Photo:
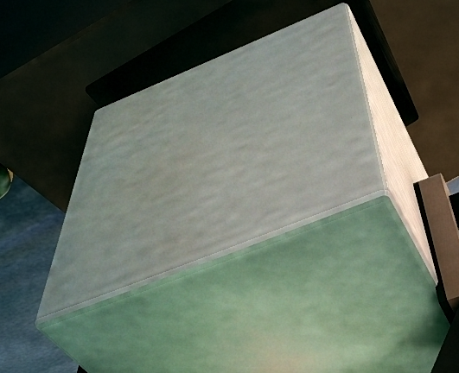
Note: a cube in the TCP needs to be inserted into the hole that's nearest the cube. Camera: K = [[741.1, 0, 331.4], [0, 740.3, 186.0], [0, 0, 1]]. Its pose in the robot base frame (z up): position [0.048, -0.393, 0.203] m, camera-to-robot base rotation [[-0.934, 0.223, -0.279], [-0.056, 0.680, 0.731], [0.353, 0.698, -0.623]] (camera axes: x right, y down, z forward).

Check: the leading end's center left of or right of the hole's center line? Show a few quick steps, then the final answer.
Leading end at [278, 160], hole at [272, 106]
Gap along the axis ≈ 20.0 mm
Pushed straight in, it lands at [257, 113]
Its miss has a component of 16.7 px left
Scale that way ≈ 3.43 px/mm
Offset = 16.7 / 3.43 = 4.9 mm
Answer: Left

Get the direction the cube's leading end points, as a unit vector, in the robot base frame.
[-0.29, 0.13, -0.95]

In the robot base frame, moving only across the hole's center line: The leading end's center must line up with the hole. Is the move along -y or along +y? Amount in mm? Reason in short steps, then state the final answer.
Move right ≈ 4.9 mm, along [-0.95, -0.31, 0.00]
Move farther from the camera ≈ 0.0 mm, along [-0.31, 0.95, 0.00]
y: 4.9 × -0.31 + 0.0 × 0.95 = -1.5 mm
Answer: -y, 1.5 mm

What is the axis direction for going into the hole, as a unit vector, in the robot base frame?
[0.00, 0.00, -1.00]

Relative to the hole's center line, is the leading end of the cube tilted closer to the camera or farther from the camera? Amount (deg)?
Farther, 13°

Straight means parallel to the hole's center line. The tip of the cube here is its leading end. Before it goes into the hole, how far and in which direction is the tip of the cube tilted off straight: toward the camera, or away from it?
13° away from the camera

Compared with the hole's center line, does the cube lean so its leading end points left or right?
Right

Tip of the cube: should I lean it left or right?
Left.

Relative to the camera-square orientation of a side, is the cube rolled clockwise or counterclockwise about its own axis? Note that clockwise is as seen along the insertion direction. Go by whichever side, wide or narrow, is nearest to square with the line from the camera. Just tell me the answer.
Counterclockwise

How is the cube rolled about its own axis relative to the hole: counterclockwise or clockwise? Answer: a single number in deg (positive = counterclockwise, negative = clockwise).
0
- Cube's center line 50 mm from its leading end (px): [281, 297]
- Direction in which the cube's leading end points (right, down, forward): [-0.07, -0.64, 0.77]
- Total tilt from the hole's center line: 19°
